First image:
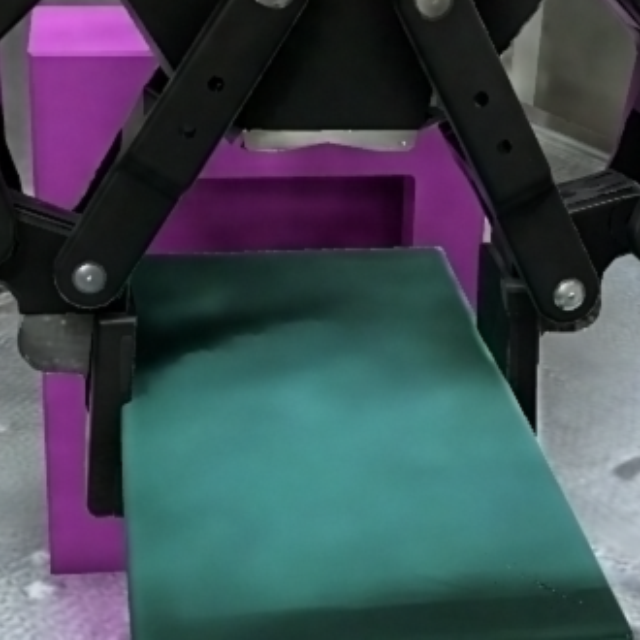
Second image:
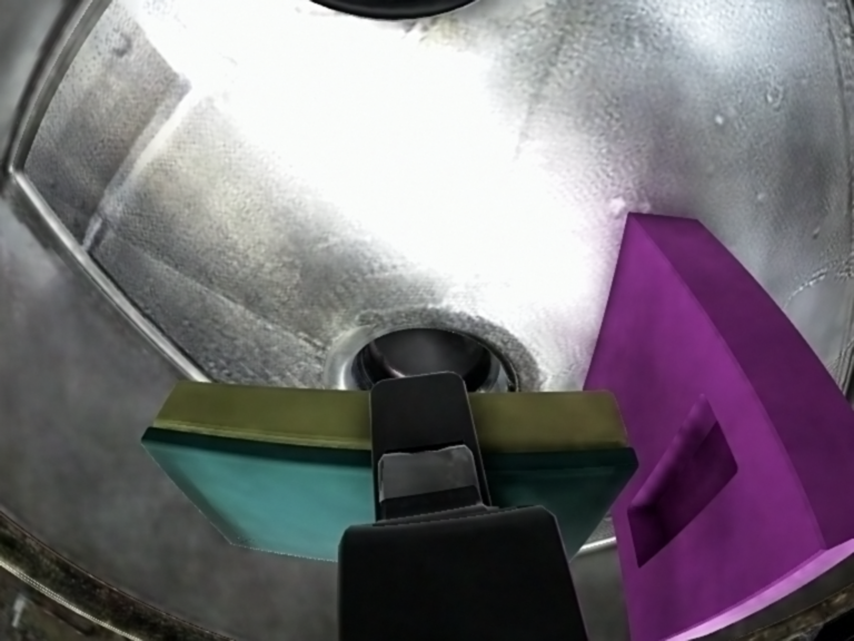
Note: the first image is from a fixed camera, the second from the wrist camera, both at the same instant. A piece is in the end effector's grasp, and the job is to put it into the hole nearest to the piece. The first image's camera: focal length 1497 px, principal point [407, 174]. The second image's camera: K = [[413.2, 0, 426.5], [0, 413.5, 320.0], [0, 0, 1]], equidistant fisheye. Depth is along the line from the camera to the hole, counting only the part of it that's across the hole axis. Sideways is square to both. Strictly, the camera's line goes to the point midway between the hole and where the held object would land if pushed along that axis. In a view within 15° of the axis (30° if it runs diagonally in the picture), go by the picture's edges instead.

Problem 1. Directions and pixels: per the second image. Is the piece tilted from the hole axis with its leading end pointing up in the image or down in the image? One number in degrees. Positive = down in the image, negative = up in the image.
-1
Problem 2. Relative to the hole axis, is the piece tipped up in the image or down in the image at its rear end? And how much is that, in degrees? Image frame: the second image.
Down, 1°
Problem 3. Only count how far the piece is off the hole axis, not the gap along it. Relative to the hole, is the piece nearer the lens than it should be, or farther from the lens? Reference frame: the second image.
Farther
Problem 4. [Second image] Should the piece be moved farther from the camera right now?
No
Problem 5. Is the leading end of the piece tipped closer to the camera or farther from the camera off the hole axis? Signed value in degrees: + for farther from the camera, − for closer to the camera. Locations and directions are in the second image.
0
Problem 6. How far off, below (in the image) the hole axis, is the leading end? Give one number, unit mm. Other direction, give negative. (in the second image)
-4.0
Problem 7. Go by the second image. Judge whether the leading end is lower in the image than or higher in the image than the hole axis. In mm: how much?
Higher, 4.0 mm
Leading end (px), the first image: [282, 301]
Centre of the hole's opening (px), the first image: [264, 229]
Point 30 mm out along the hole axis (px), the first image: [279, 290]
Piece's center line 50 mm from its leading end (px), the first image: [312, 426]
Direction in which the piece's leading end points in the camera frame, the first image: [-0.19, -0.38, 0.90]
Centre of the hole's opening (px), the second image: [669, 495]
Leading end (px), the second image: [592, 490]
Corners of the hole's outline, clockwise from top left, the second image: [702, 388], [739, 469], [638, 570], [626, 508]
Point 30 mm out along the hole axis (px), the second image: [581, 504]
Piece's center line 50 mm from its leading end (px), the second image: [428, 495]
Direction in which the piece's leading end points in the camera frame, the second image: [1.00, 0.00, -0.07]
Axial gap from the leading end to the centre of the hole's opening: 25.3 mm
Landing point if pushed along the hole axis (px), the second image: [664, 483]
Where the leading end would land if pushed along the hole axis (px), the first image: [269, 249]
